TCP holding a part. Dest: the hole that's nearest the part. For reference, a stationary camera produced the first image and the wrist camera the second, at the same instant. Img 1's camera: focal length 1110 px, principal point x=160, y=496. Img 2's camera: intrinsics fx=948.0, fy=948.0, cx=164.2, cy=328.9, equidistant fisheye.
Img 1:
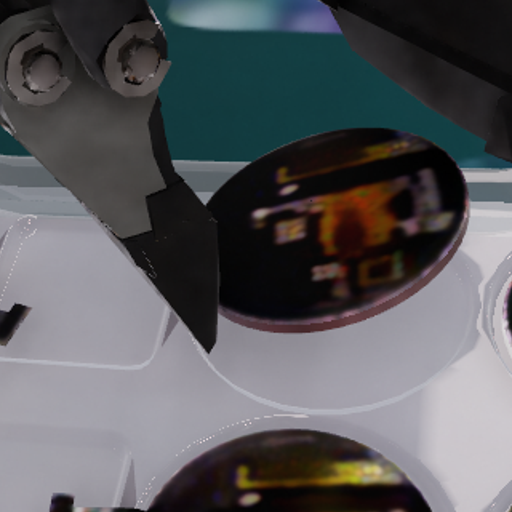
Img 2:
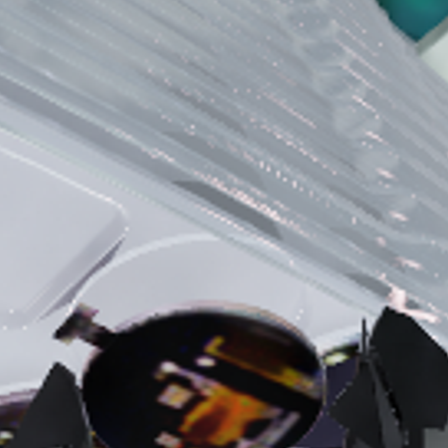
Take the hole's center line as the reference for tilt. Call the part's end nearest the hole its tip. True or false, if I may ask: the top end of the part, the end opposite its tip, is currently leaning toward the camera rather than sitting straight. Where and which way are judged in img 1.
False
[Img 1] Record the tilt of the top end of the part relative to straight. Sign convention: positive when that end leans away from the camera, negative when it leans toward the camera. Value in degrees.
2°
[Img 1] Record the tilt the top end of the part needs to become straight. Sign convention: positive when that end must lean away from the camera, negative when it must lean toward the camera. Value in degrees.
-2°
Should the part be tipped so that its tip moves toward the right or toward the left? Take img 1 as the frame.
Its tip should move toward the left.
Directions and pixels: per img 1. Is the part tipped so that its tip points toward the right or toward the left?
Its tip points toward the right.
